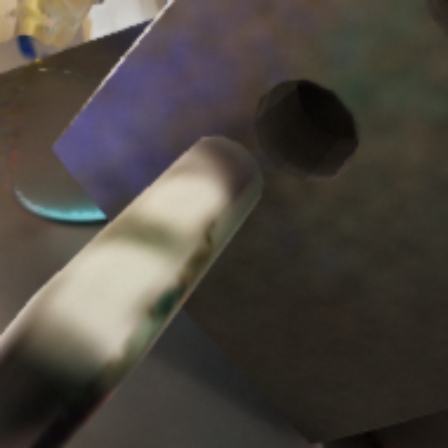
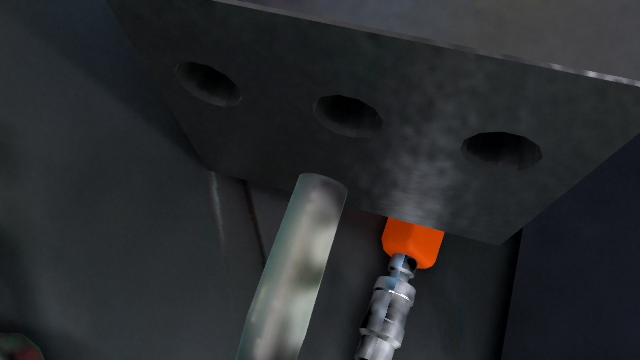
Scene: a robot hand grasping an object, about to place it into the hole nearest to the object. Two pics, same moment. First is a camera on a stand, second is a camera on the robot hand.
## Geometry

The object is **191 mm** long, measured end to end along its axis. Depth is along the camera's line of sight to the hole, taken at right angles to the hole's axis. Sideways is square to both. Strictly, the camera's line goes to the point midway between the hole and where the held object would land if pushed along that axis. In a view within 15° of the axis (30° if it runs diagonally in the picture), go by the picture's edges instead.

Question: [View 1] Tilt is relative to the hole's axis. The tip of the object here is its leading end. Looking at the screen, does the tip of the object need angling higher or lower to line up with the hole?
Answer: Lower

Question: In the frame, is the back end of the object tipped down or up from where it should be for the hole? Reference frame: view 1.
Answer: down
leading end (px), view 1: (225, 172)
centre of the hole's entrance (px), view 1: (304, 132)
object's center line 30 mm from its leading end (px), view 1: (78, 332)
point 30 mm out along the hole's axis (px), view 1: (199, 235)
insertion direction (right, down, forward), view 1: [0.47, -0.35, 0.81]
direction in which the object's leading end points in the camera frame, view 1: [0.44, -0.43, 0.79]
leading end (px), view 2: (323, 183)
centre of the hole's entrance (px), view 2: (347, 117)
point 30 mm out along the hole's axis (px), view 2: (310, 234)
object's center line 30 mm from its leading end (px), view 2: (275, 323)
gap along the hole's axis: 19.5 mm
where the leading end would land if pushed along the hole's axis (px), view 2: (347, 109)
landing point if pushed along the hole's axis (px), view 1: (289, 115)

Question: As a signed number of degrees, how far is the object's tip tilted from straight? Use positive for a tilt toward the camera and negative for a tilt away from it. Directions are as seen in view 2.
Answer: +4.7°
